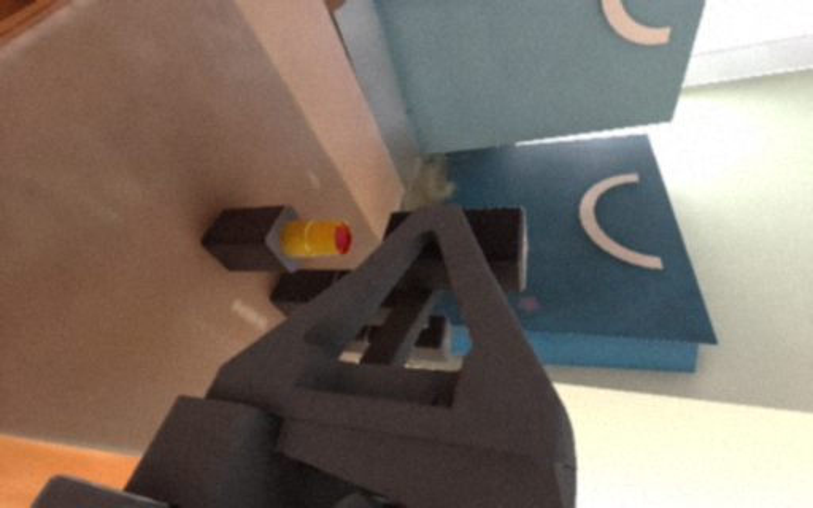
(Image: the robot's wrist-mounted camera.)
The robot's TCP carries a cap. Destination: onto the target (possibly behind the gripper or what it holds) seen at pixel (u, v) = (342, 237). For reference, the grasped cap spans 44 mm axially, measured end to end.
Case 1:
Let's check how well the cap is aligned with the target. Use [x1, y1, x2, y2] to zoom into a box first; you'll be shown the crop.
[250, 130, 500, 380]
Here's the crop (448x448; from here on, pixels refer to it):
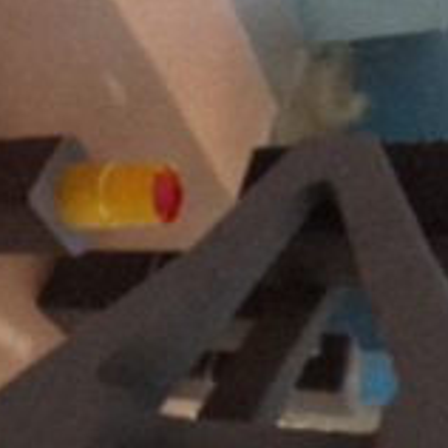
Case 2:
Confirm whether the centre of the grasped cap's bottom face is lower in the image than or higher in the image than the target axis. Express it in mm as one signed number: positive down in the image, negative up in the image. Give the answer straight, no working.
5
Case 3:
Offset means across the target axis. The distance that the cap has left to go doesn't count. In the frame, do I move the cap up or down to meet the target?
up
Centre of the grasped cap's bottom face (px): (259, 215)
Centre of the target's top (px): (167, 192)
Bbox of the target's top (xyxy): [149, 161, 182, 224]
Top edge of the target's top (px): (166, 161)
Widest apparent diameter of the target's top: 63 px
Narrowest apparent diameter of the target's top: 33 px
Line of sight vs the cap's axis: 67 deg
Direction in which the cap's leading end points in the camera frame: [-0.93, -0.01, 0.36]
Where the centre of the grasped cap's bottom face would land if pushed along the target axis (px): (166, 216)
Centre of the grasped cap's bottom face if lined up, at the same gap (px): (259, 190)
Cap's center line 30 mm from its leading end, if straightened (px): (411, 214)
